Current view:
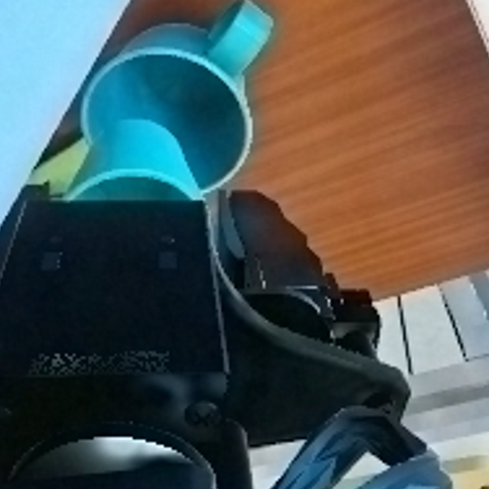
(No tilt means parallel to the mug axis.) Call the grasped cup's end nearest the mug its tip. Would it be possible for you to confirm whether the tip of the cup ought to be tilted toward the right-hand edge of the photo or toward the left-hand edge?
It ought to be tilted toward the right-hand edge.
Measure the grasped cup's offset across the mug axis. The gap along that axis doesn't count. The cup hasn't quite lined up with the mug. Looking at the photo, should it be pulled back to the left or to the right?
It should be pulled back to the right.
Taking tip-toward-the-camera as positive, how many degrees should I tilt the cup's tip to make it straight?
13 degrees
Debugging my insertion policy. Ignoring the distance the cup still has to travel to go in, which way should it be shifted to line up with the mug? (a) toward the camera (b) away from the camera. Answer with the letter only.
a
